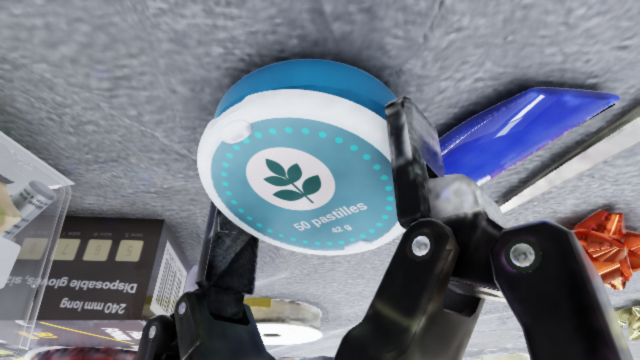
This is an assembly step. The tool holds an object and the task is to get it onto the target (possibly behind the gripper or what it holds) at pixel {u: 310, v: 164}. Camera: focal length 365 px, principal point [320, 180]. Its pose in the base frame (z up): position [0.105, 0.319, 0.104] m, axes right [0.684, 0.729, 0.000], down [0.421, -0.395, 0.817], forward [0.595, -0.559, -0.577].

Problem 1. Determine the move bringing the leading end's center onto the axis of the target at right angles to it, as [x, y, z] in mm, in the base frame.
[4.7, -3.9, 0.0]

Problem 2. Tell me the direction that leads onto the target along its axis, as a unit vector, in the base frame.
[0.00, 0.00, -1.00]

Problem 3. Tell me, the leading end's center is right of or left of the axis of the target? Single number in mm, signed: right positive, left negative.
-0.6

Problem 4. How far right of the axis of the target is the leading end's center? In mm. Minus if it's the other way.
-0.6

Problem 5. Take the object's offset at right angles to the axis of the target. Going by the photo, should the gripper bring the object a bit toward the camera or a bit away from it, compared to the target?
A bit away from the camera, 6.1 mm.

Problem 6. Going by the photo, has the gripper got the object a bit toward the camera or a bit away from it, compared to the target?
A bit toward the camera, 6.1 mm.

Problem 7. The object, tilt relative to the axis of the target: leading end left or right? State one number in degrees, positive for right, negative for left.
9.8

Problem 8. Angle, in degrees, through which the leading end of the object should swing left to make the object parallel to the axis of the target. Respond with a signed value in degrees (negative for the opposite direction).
9.8

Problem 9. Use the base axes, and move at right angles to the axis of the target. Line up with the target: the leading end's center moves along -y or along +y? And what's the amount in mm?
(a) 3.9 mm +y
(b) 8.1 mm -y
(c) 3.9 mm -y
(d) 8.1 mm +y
c

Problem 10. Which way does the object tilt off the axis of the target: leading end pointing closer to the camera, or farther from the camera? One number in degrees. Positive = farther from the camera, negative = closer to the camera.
7.4

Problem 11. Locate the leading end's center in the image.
[308, 184]

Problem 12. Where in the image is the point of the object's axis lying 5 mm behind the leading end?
[305, 195]

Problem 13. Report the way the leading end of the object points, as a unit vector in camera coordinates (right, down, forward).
[0.17, -0.72, 0.67]

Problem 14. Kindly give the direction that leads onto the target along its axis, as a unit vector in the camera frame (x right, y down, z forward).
[0.00, -0.82, 0.58]

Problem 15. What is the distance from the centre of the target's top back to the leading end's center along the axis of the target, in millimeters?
13.6 mm

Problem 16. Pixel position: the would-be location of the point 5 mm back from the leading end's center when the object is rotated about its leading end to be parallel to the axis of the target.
[308, 196]

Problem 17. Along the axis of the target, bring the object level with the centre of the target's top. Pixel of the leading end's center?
[308, 154]

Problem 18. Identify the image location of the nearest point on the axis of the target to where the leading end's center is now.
[309, 194]
